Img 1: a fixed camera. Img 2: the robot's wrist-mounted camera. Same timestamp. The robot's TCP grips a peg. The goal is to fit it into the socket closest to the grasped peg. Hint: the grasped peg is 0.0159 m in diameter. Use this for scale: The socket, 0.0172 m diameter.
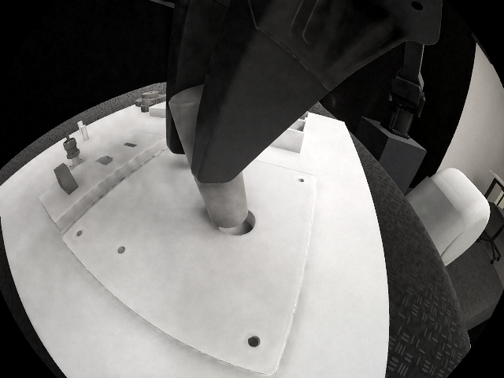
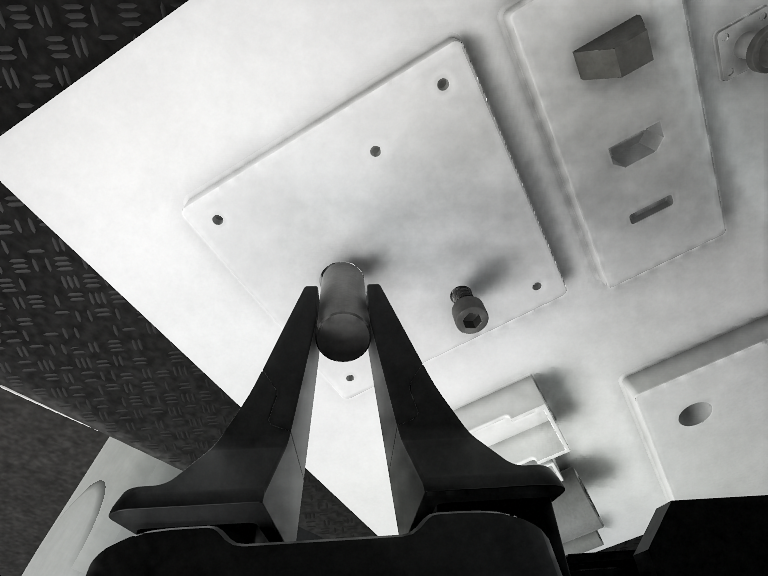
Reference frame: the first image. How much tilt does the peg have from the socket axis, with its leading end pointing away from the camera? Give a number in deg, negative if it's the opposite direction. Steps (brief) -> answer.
If it were straight, the peg would be seen about 44° from end-on
It's seen about 37° from end-on
Its rear end leans 44 - 37 = 7° closer to the camera, so its leading end points farther from the camera
So: 7
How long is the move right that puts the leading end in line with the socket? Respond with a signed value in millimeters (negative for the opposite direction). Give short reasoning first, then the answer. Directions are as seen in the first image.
Leading end at (229, 212), socket at (236, 219)
Gap along the axis ≈ 6.6 mm
Pushed straight in, it lands at (229, 222)
Its miss has a component of 6.9 px left
Scale that way ≈ 2.26 px/mm
Offset = 6.9 / 2.26 = 3.1 mm
So: 3.1
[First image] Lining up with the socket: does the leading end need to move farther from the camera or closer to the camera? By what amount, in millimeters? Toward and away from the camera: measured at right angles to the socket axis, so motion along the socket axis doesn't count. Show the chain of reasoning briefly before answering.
The first image: leading end at (229, 212), socket at (236, 219)
The second image: leading end at (343, 282), socket at (342, 281)
Let g be the gap along the axis, d the offset away from the first image's camera, and s the offset to the right in the first image
s ≈ -3.1 mm
In the first image it looks 3.0 mm out along the axis: 0.67 g + 0.74 d + 0.02 s = 3.0
In the second image it looks 0.4 mm across the axis (right is positive): 0.8 d - 0.6 s = 0.4
Solving: g = 6.6 mm, d = -1.8 mm
So: Farther, 1.8 mm
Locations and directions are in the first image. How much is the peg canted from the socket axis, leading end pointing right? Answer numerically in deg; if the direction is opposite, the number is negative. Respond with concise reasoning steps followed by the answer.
Leading end at (229, 212)
30 mm back along its center line: (213, 153)
If it were straight, that would be at (230, 145)
The difference has a component of 16.0 px left
At about 3.23 px/mm, that's 16.0 / 3.23 = 5.0 mm
Its rear end leans asin(5.0 / 30) = 10° that way, so its leading end points right
So: 10
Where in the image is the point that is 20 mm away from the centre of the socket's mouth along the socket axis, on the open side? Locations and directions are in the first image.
(237, 184)
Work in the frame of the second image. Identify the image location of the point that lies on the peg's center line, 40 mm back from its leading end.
(343, 324)
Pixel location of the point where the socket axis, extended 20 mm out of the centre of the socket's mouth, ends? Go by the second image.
(342, 309)
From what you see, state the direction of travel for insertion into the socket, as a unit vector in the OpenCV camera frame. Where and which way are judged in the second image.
[-0.09, -0.53, 0.84]
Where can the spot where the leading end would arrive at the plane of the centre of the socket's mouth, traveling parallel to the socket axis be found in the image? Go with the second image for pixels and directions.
(342, 273)
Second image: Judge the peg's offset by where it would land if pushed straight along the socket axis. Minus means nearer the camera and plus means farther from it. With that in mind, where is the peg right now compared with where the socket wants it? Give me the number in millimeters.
-3.6 mm
